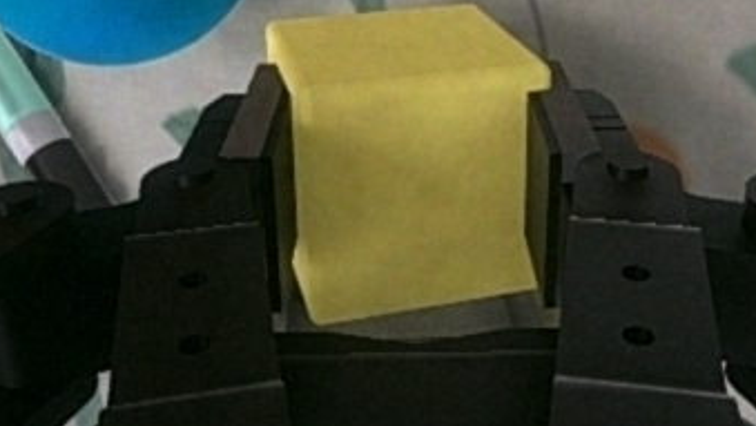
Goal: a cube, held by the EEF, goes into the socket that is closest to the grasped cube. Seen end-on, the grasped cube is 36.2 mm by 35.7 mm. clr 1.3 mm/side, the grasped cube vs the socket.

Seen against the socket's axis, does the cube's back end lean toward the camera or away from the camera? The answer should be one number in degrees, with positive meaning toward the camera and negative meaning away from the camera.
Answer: 2
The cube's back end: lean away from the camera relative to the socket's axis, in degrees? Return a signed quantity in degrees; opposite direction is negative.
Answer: -2
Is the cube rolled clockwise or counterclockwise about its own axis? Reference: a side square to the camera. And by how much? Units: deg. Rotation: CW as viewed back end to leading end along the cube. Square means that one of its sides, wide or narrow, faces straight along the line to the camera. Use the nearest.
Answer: 15° counterclockwise
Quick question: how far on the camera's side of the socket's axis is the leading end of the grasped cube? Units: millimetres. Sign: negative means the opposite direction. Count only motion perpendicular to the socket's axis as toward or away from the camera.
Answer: -5
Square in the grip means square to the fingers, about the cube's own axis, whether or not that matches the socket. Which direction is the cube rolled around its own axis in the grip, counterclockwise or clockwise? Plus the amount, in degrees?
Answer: 15° counterclockwise
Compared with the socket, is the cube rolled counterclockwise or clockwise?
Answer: counterclockwise
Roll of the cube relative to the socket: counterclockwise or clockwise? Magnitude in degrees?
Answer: 12° counterclockwise
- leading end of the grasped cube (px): (402, 252)
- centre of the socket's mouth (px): (402, 272)
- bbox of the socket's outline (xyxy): [270, 217, 546, 344]
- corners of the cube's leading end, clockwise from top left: (275, 218), (472, 191), (549, 290), (312, 330)
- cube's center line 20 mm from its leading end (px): (401, 138)
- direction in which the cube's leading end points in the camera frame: [0.01, 0.95, 0.30]
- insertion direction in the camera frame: [0.00, 0.96, 0.26]
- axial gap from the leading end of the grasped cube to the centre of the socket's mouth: 1 mm
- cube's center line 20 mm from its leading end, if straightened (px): (402, 136)
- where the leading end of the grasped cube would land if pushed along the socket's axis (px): (402, 259)
